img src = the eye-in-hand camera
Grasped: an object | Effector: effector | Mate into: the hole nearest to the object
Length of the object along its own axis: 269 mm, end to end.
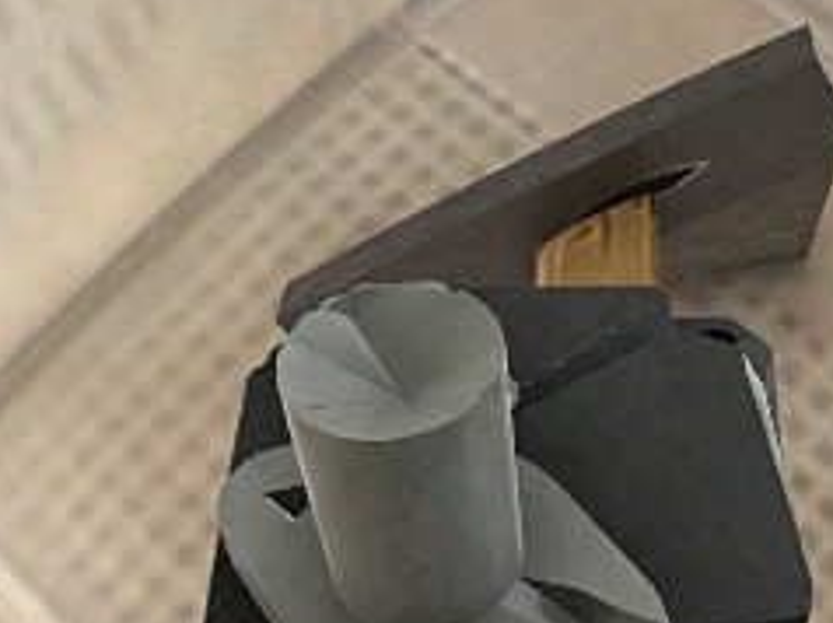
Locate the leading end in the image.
x=594, y=220
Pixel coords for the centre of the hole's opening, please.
x=634, y=194
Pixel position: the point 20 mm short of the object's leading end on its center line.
x=594, y=270
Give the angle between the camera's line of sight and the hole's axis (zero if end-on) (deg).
36°
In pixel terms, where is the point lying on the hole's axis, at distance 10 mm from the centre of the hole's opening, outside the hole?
x=634, y=219
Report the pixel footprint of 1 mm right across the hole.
4.2
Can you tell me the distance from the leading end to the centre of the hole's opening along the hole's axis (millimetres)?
2.9 mm
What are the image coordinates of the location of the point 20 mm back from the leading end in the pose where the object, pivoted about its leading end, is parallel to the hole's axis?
x=593, y=273
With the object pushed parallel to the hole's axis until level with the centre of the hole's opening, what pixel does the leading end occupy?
x=595, y=213
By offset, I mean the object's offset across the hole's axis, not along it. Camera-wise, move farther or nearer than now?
Nearer
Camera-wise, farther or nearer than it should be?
Farther
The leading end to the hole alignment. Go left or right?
Right
